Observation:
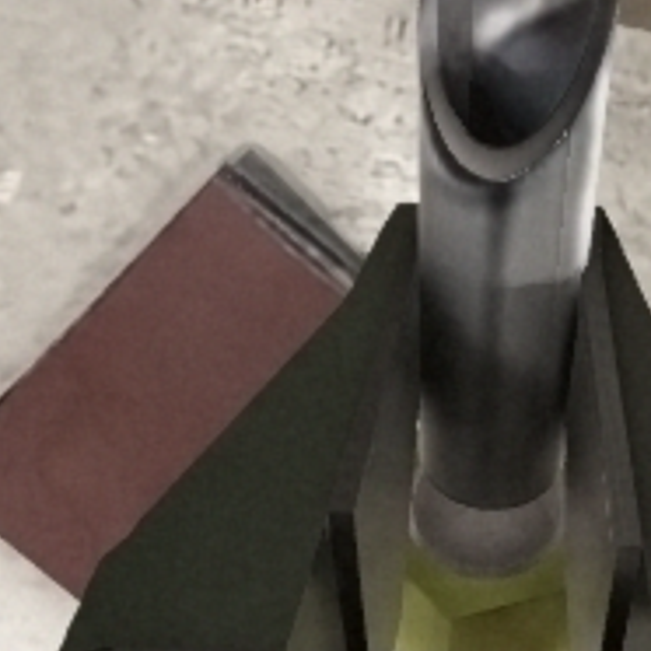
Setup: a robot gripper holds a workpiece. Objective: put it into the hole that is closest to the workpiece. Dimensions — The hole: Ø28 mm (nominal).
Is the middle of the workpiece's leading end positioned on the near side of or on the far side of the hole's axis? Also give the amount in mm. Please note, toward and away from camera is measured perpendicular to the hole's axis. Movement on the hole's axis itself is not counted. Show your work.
Leading end at (492, 451), hole at (487, 502)
Gap along the axis ≈ 16.0 mm
Pushed straight in, it lands at (488, 503)
Its miss has a component of 0.5 px to the near side
Scale that way ≈ 4.59 px/mm
Offset = 0.5 / 4.59 = 0.1 mm
So: 0.1 mm to the near side
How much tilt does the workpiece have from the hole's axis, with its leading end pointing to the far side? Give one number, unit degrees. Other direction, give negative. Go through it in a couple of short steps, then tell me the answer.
If it were straight, the workpiece would be seen about 37° from end-on
It's seen about 41° from end-on
Its back end leans 41 - 37 = 4° to the far side, so its leading end points to the near side
So: -4
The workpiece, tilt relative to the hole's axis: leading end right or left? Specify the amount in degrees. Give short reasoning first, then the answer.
Leading end at (492, 451)
50 mm back along its center line: (505, 224)
If it were straight, that would be at (507, 239)
The difference has a component of 3.3 px left
At about 6.71 px/mm, that's 3.3 / 6.71 = 0.5 mm
Its back end leans asin(0.5 / 50) = 1° that way, so its leading end points right
So: 1° right
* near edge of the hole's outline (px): (482, 571)
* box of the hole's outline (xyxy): [412, 442, 560, 571]
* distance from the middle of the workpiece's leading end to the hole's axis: 0.3 mm
